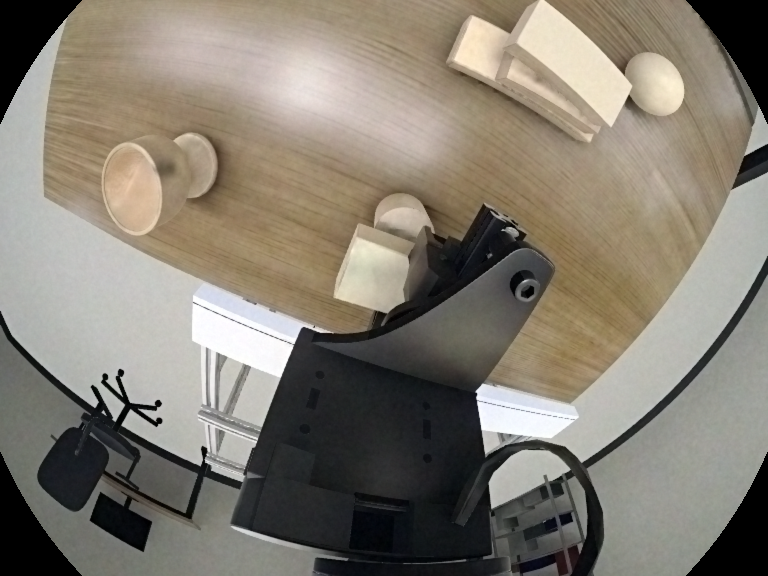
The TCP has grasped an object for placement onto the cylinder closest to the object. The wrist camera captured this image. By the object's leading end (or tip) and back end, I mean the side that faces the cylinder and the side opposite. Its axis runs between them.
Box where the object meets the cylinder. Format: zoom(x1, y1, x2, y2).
zoom(280, 150, 510, 380)
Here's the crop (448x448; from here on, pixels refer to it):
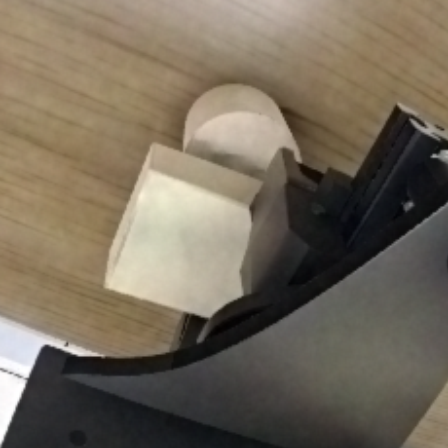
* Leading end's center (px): [253, 240]
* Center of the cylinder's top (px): [242, 168]
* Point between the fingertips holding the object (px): [264, 254]
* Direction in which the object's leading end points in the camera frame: [-0.02, -0.59, 0.81]
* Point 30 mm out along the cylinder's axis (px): [253, 225]
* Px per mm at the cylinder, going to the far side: 3.7
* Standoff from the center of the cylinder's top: 14.2 mm
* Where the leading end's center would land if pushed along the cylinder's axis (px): [249, 213]
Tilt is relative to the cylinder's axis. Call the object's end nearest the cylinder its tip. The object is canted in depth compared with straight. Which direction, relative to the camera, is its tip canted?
Toward the camera
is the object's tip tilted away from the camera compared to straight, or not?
no
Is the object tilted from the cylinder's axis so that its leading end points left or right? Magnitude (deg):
0°
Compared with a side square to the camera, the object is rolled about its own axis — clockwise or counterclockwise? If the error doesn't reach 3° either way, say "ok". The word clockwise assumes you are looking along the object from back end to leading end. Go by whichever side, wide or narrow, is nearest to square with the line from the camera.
Clockwise
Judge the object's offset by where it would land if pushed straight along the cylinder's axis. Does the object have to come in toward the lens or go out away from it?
in
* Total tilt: 4°
